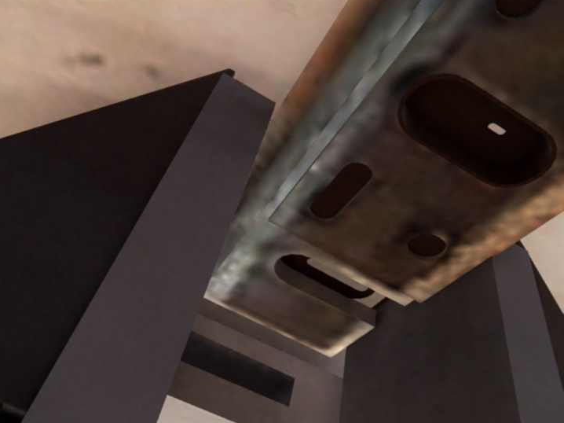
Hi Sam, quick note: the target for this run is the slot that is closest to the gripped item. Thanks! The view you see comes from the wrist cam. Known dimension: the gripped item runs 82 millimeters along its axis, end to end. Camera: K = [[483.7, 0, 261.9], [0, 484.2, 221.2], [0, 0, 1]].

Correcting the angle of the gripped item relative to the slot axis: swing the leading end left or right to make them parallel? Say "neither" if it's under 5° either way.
neither

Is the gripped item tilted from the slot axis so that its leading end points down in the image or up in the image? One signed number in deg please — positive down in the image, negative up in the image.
+2

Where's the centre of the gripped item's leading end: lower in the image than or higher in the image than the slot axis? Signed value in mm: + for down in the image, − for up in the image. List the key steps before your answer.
Leading end at (256, 313), slot at (215, 357)
Gap along the axis ≈ 13.1 mm
Pushed straight in, it lands at (224, 345)
Its miss has a component of 14.1 px up in the image
Scale that way ≈ 5.88 px/mm
Offset = 14.1 / 5.88 = 2.4 mm
Answer: -2.4
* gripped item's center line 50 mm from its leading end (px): (549, 22)
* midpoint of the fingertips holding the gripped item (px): (318, 240)
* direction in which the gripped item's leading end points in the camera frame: [-0.45, 0.56, 0.70]
